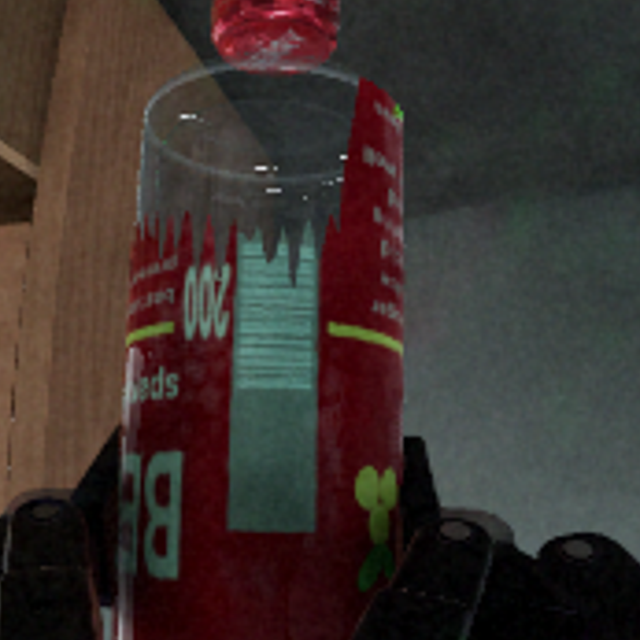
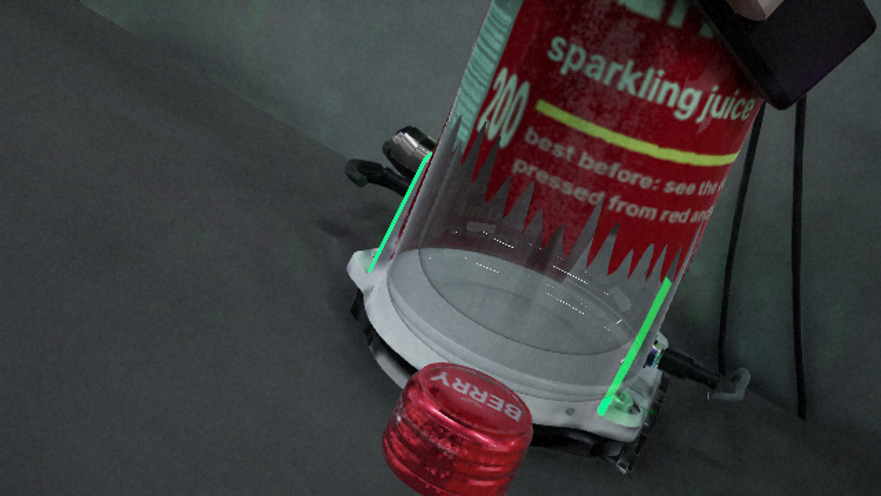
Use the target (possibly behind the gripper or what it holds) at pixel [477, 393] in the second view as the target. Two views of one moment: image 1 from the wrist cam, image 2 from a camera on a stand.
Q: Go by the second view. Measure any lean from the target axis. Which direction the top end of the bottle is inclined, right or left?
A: It is inclined to the left.
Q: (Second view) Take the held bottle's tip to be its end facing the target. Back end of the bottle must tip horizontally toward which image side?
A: Right
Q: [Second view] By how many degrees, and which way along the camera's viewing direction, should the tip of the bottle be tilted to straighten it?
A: 2° toward the camera
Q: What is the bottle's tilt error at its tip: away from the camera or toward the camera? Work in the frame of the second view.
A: The tip is off by 2° away from the camera.
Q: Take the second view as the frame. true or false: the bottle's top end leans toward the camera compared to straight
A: true
